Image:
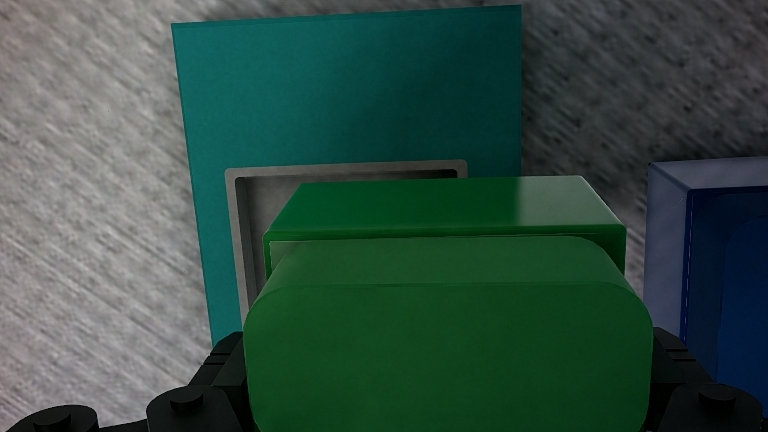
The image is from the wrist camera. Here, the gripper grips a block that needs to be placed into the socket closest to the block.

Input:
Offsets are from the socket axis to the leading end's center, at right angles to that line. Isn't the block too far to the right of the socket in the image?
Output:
Yes
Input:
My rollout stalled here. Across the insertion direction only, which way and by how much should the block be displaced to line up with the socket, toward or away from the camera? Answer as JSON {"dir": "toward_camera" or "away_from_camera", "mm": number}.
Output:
{"dir": "away_from_camera", "mm": 12.5}
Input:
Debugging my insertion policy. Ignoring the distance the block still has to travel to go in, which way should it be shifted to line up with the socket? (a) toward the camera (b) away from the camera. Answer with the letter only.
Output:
b
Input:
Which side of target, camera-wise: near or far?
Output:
Near.
